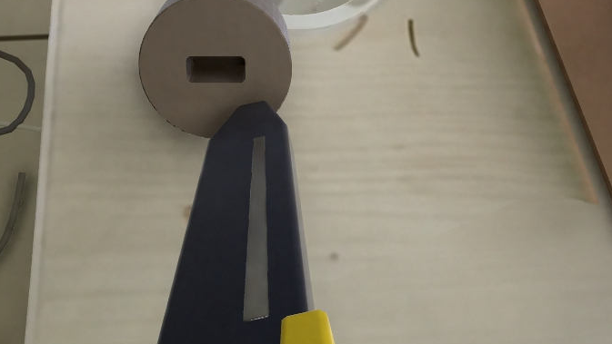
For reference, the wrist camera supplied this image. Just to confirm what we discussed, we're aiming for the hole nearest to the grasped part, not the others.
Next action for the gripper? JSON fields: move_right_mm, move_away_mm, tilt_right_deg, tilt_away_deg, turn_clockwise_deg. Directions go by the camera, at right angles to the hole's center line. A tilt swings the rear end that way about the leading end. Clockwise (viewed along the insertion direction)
{"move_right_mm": -11.0, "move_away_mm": -7.2, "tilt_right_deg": 0, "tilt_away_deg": -1, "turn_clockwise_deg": 13}
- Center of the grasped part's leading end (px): (253, 107)
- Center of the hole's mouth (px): (215, 69)
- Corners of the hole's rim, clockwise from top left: (185, 56), (245, 56), (245, 82), (187, 82)
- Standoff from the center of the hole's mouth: 4.6 mm
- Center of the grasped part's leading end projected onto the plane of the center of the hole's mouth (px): (253, 101)
